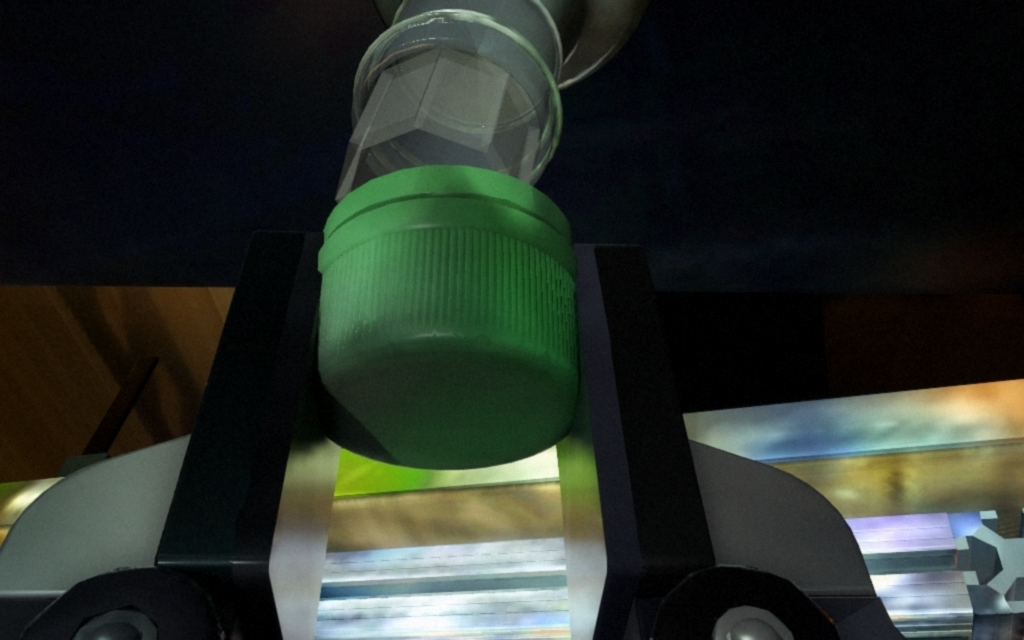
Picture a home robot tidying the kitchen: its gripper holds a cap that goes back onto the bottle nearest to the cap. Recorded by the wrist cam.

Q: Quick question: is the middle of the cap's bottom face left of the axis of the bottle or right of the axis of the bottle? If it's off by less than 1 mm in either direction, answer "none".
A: right
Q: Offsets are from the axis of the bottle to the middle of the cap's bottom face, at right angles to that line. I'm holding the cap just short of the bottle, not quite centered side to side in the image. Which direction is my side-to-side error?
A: Rightward.
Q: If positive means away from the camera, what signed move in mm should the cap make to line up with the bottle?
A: +1.2 mm
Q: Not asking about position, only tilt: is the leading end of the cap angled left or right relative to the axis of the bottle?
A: left
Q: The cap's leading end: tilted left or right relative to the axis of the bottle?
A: left
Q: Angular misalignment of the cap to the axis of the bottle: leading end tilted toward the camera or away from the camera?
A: toward
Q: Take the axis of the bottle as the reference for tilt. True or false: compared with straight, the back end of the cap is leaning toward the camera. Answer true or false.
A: false
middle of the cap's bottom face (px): (449, 250)
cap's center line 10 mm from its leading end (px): (448, 334)
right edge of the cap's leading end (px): (568, 267)
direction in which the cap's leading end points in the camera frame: [-0.03, -0.83, 0.55]
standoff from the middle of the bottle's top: 8.2 mm
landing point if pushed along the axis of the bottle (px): (462, 202)
